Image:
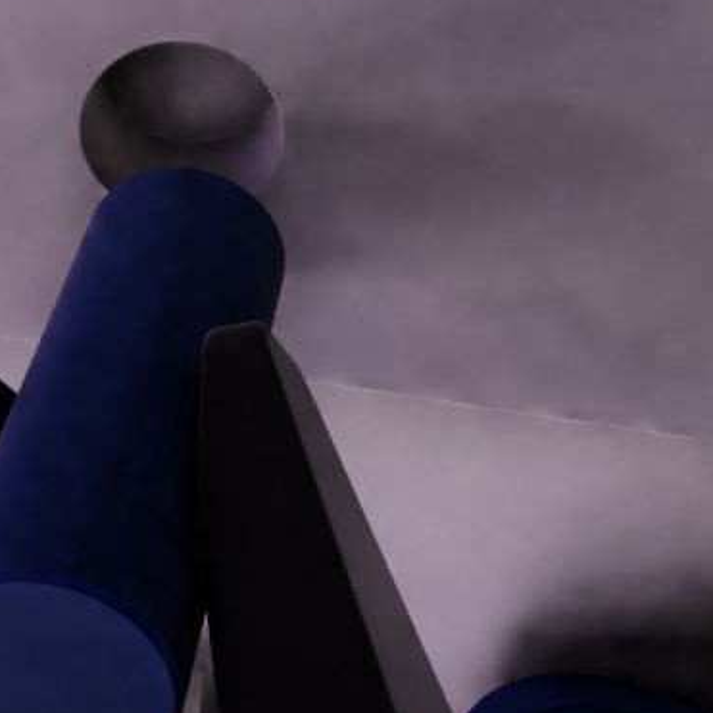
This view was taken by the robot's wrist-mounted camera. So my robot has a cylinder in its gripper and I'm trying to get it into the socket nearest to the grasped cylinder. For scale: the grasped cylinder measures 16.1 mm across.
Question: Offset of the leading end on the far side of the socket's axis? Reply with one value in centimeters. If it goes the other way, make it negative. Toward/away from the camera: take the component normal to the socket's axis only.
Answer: +0.5
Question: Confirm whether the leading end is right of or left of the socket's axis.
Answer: Right
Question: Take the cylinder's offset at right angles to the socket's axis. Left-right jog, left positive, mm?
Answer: 2 mm
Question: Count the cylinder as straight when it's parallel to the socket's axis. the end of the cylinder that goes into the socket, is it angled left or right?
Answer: right
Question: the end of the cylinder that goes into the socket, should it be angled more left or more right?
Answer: left
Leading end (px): (185, 252)
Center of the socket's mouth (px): (180, 134)
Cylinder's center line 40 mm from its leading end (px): (79, 579)
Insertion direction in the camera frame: [0.14, -0.53, 0.84]
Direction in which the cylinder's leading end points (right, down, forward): [0.24, -0.51, 0.83]
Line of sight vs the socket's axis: 29°
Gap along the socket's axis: 1.1 cm
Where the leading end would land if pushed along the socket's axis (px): (193, 186)
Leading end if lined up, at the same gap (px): (171, 198)
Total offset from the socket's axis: 0.5 cm
